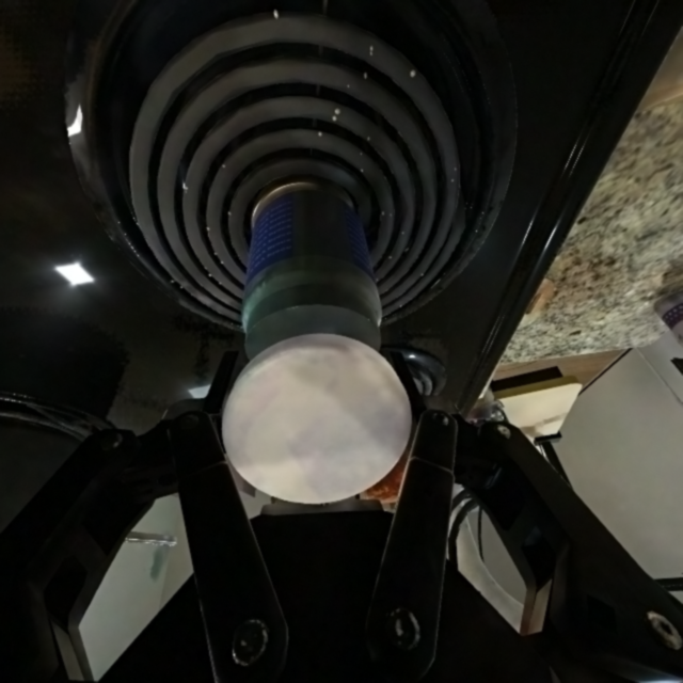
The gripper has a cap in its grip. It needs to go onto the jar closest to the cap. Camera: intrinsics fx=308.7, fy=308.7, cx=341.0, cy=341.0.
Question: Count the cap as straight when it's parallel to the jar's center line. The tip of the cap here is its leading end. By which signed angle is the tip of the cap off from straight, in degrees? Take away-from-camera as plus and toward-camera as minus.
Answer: +33°
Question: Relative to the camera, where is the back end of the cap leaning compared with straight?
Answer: Toward the camera
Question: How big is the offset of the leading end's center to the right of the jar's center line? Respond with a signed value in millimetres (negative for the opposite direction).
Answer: 1
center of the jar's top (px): [314, 350]
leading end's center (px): [318, 415]
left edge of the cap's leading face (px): [228, 420]
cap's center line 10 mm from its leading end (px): [318, 431]
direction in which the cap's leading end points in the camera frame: [-0.08, -0.35, 0.93]
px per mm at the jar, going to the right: 2.3
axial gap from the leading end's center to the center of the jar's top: 30 mm
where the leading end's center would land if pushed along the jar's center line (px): [315, 350]
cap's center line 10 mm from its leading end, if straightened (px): [319, 441]
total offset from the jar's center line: 1 mm
